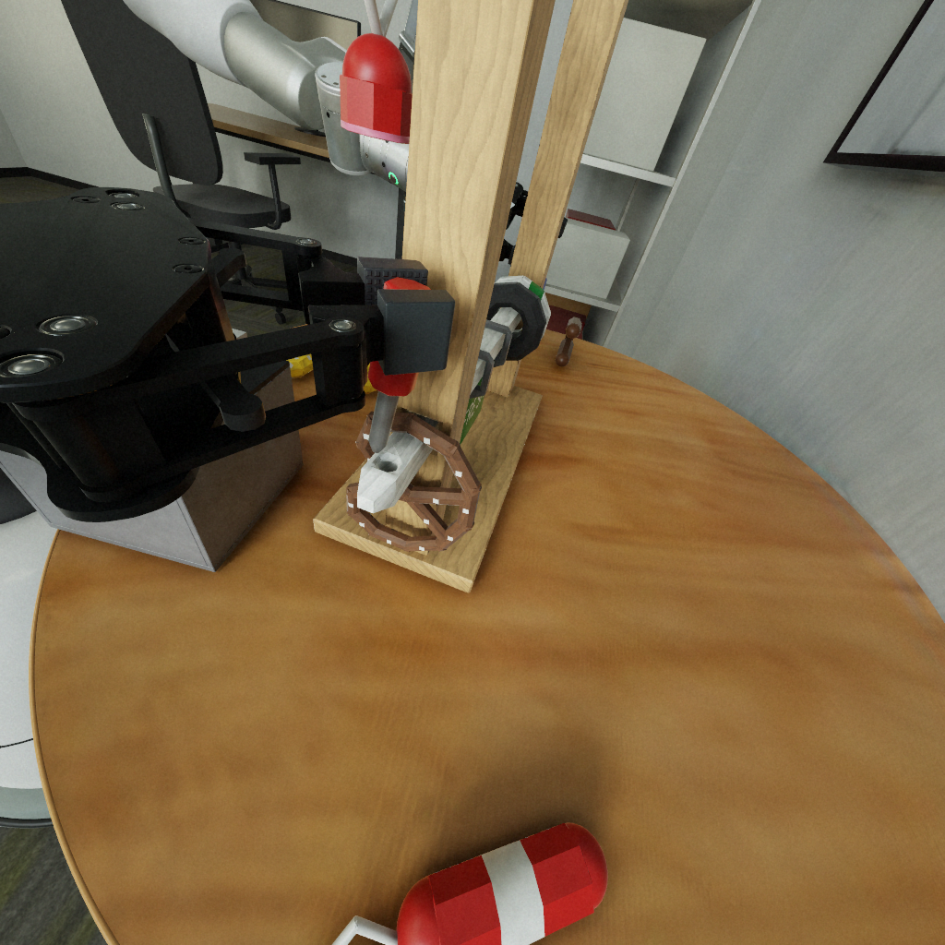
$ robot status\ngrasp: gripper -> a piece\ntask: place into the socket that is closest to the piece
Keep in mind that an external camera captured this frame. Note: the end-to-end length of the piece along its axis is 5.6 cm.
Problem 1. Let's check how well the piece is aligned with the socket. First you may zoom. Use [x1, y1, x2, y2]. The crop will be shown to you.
[310, 360, 440, 490]
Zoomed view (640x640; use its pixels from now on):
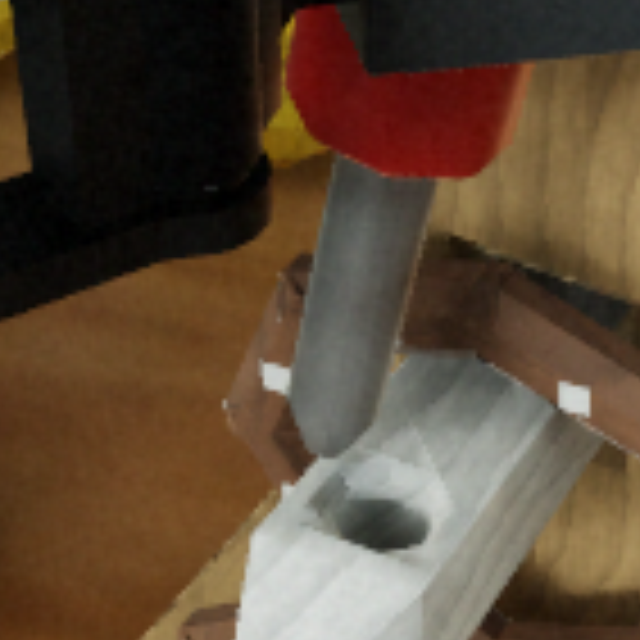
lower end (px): (323, 448)
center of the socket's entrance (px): (385, 504)
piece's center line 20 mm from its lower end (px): (376, 214)
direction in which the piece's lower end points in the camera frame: [-0.32, 0.71, 0.62]
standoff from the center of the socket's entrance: 4 mm
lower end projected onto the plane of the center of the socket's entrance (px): (322, 486)
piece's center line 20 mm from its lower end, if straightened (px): (331, 208)
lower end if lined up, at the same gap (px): (387, 467)

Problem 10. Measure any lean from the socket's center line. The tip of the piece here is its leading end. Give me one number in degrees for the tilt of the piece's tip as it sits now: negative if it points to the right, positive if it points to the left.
+8°

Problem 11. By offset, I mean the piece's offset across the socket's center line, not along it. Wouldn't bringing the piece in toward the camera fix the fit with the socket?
Yes

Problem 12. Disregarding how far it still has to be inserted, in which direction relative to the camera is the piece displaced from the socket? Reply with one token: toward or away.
away

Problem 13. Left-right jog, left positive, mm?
-4 mm

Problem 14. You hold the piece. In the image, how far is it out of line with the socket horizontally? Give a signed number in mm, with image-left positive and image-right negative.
+4 mm
